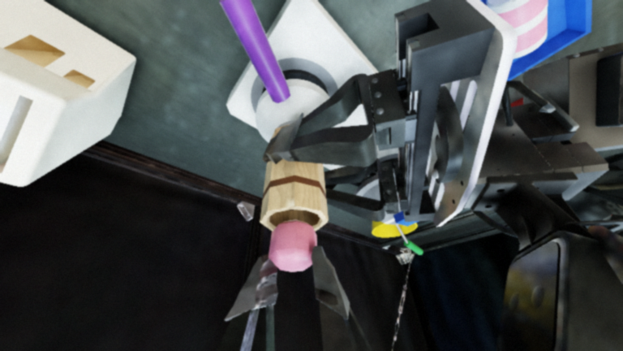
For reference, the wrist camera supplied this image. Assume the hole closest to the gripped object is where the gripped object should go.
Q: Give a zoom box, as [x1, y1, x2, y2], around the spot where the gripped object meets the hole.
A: [230, 190, 340, 300]
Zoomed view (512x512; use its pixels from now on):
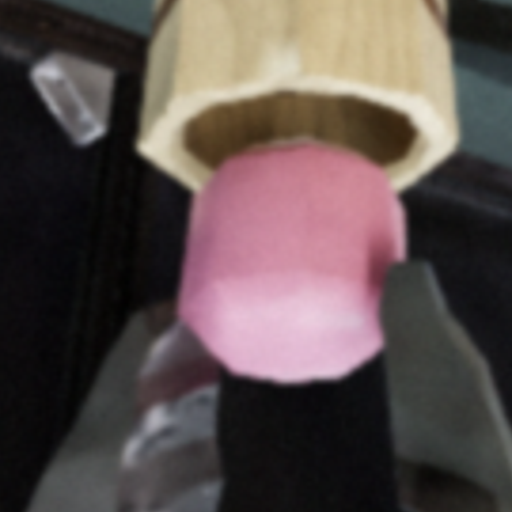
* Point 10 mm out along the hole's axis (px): (299, 218)
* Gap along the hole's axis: 2.7 mm
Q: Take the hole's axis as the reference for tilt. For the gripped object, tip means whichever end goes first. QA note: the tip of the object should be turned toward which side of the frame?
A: Left
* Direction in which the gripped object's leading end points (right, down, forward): [-0.01, -0.72, 0.69]
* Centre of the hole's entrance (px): (300, 149)
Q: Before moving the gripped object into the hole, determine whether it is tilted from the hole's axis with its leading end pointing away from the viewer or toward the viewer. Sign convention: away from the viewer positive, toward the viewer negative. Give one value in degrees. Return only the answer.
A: 6.8
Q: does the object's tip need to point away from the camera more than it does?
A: no
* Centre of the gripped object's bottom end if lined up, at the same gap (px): (300, 167)
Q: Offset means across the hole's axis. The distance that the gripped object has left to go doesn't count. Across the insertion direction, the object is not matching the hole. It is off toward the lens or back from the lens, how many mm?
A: Back from the lens, 2.0 mm.
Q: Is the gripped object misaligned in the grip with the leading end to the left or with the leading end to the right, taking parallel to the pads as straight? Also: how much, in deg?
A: 0.0 degrees
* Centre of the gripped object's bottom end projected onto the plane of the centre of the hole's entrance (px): (301, 155)
